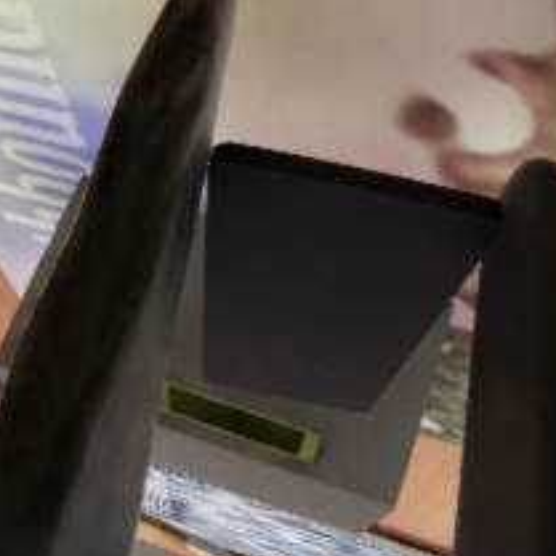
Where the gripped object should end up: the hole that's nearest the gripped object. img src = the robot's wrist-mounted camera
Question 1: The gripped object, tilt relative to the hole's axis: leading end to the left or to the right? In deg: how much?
Right, 1°
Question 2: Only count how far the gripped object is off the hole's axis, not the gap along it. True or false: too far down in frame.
True
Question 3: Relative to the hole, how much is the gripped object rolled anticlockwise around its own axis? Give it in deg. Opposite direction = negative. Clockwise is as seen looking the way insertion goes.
9
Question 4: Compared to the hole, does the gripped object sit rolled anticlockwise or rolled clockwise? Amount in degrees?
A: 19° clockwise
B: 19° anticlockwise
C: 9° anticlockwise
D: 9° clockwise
C
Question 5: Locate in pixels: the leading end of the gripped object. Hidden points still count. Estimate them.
[286, 392]
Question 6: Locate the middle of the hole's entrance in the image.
[232, 420]
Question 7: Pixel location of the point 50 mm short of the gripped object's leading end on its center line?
[333, 260]
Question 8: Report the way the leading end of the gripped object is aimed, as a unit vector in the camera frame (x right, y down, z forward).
[-0.10, 0.28, 0.95]
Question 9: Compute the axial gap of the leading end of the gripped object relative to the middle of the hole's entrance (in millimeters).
39.0 mm
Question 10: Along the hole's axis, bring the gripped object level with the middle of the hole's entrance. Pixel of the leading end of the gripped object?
[265, 450]
